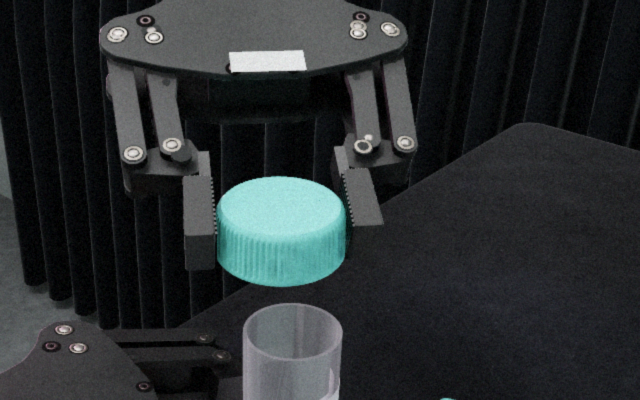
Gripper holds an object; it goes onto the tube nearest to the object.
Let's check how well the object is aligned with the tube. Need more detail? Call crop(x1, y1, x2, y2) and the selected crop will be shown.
crop(130, 110, 410, 390)
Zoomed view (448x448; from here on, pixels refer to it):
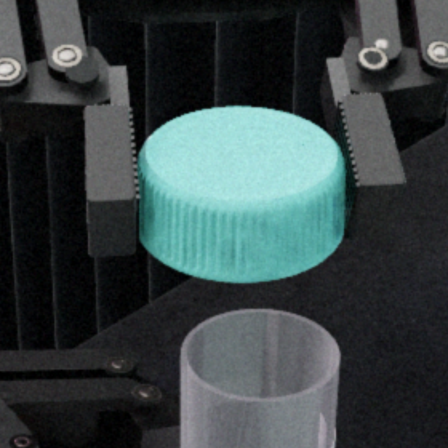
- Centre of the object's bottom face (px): [240, 223]
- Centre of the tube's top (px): [260, 352]
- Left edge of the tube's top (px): [179, 350]
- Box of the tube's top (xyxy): [181, 307, 340, 400]
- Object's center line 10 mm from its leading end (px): [241, 171]
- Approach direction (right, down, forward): [-0.04, 0.90, 0.44]
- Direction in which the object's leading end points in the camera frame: [-0.04, 0.87, 0.48]
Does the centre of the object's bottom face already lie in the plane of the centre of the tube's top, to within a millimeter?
No
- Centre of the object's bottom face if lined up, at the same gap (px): [264, 217]
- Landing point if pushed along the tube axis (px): [237, 359]
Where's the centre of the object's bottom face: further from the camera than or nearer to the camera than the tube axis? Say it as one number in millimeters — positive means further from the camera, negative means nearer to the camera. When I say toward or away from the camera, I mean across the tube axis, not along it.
-2.1
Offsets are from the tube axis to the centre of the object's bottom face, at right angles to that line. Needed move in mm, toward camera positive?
-2.1 mm
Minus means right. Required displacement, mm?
-3.9 mm
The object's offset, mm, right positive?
-3.9 mm
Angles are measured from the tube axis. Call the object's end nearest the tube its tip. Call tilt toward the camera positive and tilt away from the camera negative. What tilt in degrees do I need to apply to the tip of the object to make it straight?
+3°
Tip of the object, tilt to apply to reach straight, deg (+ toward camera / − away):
3°
